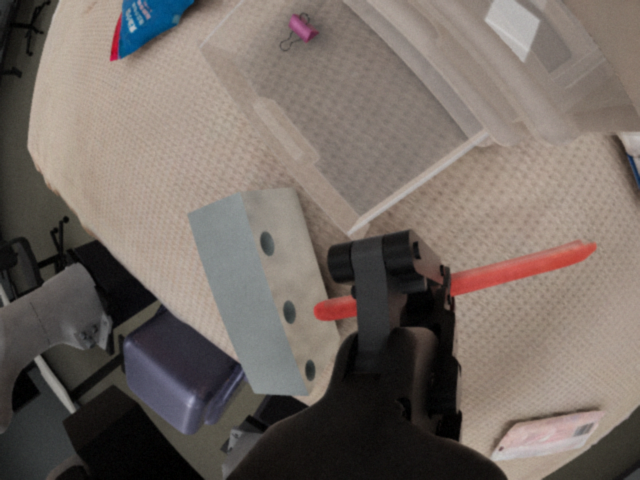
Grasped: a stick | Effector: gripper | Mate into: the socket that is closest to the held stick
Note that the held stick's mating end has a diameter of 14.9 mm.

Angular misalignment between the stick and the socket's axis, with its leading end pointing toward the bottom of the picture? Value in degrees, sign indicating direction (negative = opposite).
1

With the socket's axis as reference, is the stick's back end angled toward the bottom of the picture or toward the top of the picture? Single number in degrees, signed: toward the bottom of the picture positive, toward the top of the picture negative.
-1

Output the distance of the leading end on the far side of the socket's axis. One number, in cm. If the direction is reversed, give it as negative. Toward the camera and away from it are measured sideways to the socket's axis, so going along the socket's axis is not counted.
0.2

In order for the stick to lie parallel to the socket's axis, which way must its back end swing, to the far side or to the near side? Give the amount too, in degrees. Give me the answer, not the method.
Near side, 1°

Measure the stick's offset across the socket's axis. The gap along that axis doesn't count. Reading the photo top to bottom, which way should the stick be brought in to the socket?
Toward the top

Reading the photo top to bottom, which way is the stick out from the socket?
Toward the bottom
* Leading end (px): [316, 312]
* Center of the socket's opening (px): [289, 312]
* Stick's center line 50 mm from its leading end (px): [387, 300]
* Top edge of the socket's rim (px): [288, 300]
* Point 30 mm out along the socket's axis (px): [327, 307]
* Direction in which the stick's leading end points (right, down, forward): [-0.91, 0.23, 0.35]
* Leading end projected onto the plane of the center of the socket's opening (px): [291, 315]
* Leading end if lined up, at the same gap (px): [314, 308]
